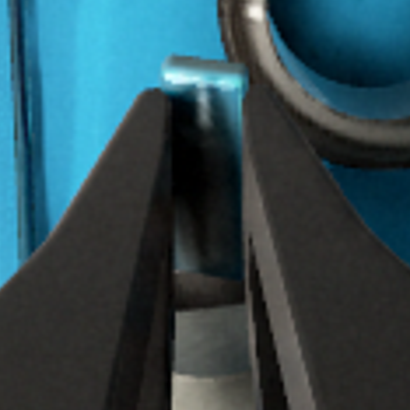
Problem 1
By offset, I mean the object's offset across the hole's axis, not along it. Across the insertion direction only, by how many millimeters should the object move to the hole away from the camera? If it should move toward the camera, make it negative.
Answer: +2.0 mm

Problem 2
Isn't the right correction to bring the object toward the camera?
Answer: No

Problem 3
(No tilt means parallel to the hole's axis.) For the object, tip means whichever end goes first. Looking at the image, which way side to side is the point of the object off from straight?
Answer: Left

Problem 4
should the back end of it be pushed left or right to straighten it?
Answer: left

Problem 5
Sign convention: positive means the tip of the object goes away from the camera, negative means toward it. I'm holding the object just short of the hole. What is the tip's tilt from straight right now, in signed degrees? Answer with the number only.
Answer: 4

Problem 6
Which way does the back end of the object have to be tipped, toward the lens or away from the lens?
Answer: Away from the lens

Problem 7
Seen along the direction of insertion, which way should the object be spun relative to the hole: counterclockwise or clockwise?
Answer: It should be spun counterclockwise.

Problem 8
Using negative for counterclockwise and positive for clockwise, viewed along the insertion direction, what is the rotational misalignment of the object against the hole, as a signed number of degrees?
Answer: +17°

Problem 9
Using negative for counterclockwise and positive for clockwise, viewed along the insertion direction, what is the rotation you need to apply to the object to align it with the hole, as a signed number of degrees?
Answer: -17°

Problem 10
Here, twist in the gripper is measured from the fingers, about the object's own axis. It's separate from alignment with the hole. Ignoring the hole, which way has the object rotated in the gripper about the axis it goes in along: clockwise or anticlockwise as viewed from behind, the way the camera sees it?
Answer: clockwise
